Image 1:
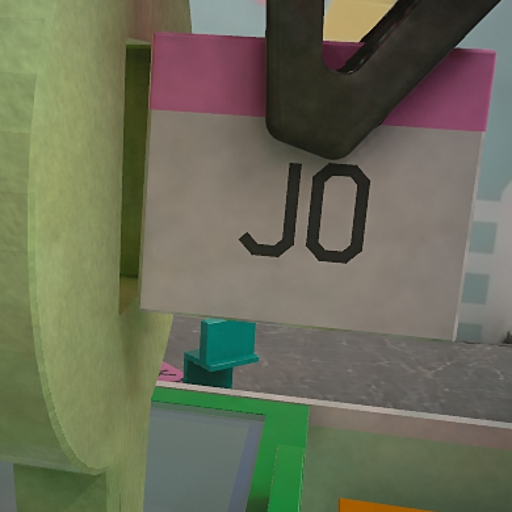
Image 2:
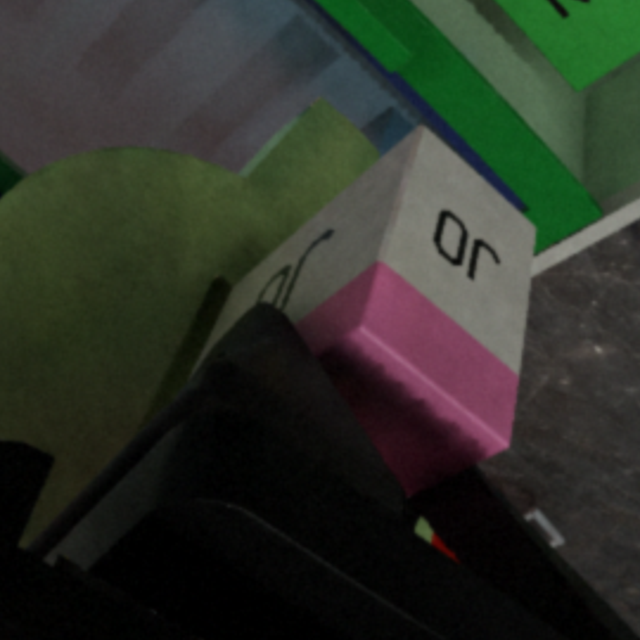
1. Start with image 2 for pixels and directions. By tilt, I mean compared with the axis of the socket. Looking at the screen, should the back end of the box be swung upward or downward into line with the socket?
downward
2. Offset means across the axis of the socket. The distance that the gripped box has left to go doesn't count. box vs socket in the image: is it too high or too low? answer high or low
low
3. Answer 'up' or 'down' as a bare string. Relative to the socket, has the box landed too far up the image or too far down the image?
down
